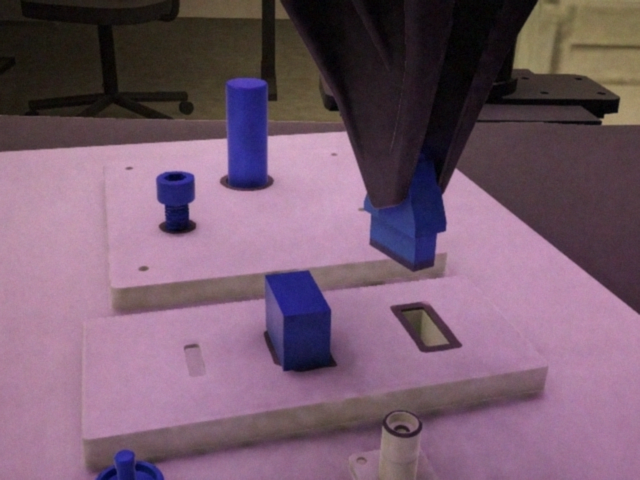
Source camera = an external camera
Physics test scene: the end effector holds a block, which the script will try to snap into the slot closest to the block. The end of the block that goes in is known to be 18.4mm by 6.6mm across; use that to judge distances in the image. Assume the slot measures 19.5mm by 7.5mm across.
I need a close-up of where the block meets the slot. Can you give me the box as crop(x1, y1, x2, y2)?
crop(240, 170, 520, 450)
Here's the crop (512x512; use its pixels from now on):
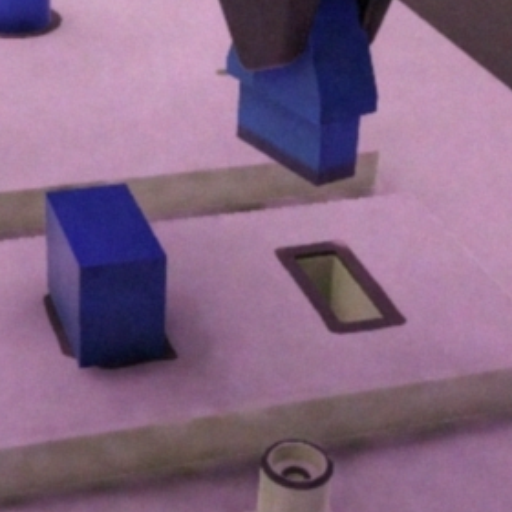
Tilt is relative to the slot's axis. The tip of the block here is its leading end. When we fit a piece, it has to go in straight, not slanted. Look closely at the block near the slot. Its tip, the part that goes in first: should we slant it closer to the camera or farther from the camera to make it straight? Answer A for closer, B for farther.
B
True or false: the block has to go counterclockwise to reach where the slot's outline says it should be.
False.
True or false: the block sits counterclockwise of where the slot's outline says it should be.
True.
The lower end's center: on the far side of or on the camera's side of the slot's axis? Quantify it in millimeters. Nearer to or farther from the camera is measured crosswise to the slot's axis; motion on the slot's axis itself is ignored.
Camera's side, 10.2 mm
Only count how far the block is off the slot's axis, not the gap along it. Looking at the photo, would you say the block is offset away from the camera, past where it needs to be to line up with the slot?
No
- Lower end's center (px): [293, 155]
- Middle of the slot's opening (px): [338, 284]
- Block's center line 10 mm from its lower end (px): [298, 88]
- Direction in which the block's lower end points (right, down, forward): [-0.02, 0.91, 0.41]
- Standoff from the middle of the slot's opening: 26.5 mm
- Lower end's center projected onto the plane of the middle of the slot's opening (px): [279, 315]
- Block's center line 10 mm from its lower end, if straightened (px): [299, 89]
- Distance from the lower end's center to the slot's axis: 13.1 mm
